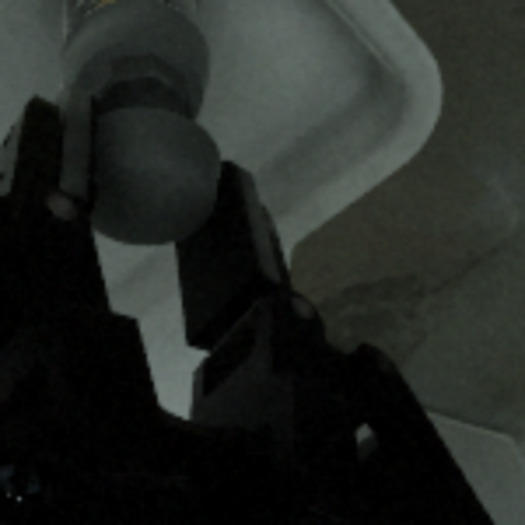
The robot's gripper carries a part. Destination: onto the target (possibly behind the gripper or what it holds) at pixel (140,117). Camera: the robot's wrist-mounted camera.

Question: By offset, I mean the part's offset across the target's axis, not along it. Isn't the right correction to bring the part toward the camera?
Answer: No

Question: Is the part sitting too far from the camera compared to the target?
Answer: No

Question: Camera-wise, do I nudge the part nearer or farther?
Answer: farther

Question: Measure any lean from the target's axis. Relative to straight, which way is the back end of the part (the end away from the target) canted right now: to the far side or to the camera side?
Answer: Far side

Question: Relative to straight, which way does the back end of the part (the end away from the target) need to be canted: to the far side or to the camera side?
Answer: Camera side

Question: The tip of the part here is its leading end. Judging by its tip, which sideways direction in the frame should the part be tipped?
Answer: Left

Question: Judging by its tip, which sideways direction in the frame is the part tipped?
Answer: Right
